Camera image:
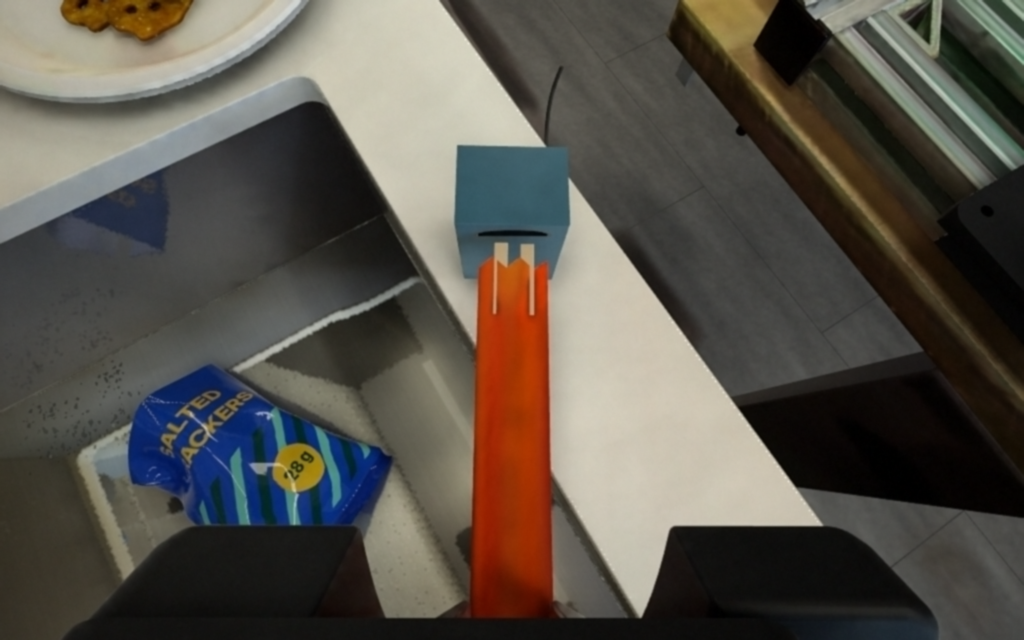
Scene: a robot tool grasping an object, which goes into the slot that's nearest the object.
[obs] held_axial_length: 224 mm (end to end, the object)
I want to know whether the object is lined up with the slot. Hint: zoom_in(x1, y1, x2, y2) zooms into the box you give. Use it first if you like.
zoom_in(360, 180, 660, 480)
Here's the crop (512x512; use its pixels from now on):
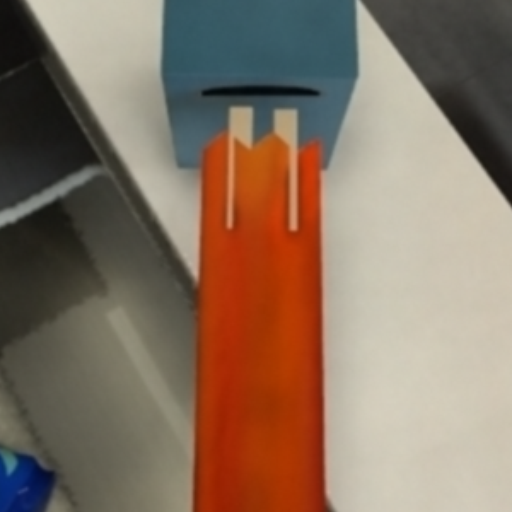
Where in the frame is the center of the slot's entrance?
(260, 90)
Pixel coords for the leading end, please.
(263, 110)
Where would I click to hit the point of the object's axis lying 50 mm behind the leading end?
(261, 335)
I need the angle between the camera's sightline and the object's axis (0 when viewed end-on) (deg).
65°
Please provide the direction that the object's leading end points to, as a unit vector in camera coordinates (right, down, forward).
[0.01, -0.96, 0.27]
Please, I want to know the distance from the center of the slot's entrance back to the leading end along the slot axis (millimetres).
5.5 mm
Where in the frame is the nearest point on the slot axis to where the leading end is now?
(260, 113)
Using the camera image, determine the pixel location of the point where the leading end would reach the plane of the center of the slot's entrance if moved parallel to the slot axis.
(263, 87)
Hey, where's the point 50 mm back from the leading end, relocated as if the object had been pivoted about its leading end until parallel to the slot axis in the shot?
(263, 335)
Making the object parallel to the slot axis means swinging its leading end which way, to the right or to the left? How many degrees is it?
Left, 1°
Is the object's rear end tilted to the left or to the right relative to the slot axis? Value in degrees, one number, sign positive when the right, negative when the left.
-1
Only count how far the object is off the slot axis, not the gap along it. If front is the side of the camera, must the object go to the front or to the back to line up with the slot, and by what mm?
To the back, 1.5 mm.
